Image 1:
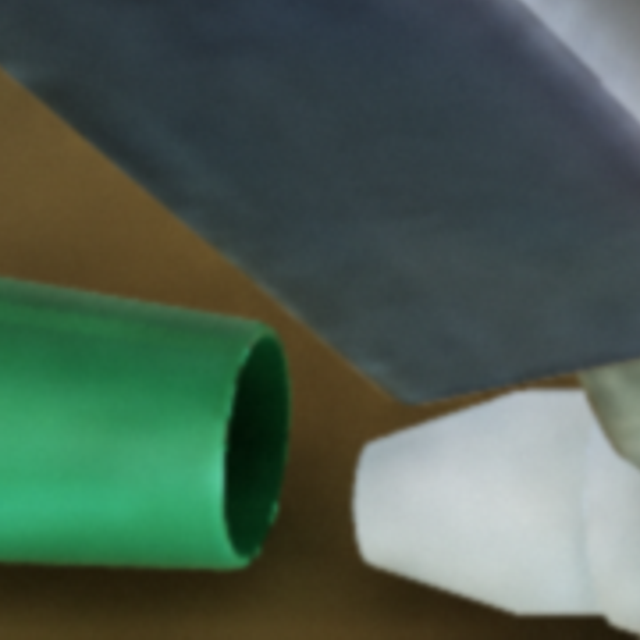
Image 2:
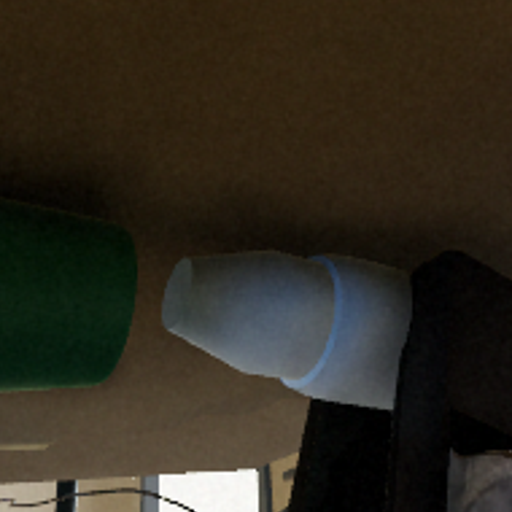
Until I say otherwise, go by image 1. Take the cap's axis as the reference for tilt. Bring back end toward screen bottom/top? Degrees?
Toward screen bottom, 6.0°

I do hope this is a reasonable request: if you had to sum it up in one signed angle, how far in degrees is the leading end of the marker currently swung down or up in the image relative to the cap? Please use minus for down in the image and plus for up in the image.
-6.0°

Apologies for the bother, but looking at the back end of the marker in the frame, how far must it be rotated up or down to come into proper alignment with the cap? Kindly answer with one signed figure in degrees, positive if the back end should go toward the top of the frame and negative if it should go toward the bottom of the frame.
-6.0°

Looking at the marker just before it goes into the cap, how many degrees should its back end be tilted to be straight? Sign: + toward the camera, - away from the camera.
-3.7°

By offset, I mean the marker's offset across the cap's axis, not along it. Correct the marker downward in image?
No

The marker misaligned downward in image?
Yes

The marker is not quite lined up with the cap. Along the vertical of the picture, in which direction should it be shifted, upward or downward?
Upward
